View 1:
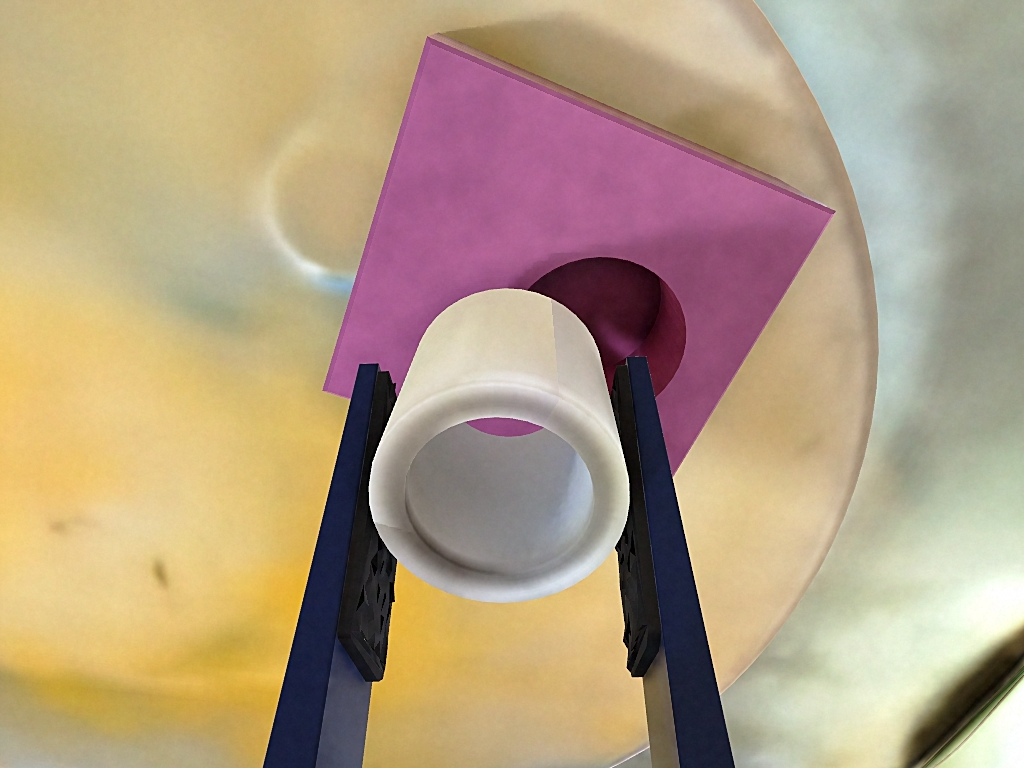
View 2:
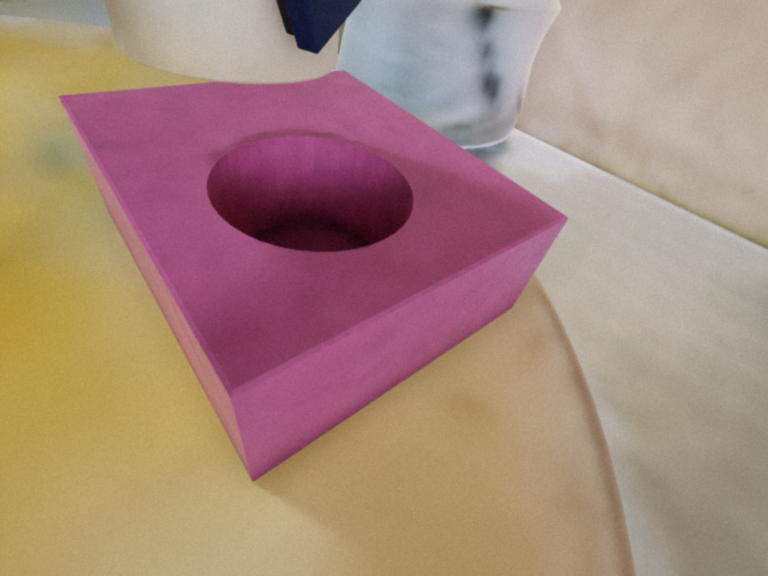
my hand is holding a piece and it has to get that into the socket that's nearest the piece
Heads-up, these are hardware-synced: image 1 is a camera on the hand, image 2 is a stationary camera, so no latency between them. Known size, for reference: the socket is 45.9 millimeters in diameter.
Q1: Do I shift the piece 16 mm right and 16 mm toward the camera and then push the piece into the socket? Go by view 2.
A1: Not yet. Swing the piece's back end 4° toward the camera, pivoting on its leading end. Then make that move, and push it straight in.
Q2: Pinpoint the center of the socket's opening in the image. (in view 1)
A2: [595, 344]
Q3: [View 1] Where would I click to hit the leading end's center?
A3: [507, 377]
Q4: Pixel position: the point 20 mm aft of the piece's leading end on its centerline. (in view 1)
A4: [504, 420]
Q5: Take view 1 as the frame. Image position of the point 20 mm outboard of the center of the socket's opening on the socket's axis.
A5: [607, 382]
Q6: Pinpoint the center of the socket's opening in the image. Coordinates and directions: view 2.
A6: [315, 184]
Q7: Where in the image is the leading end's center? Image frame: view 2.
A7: [235, 52]
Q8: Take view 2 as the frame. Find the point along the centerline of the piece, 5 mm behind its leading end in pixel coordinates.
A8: [232, 24]
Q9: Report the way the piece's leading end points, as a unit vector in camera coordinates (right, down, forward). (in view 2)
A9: [-0.14, 0.73, 0.67]
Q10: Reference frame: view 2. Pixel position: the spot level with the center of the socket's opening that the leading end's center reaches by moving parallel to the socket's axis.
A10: [245, 145]
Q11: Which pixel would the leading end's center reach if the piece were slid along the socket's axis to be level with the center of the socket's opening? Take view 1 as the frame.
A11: [505, 339]
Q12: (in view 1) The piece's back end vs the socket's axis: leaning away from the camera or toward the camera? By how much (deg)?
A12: 4° toward
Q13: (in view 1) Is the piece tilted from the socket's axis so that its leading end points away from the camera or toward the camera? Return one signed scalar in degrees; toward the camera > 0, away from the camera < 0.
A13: -4
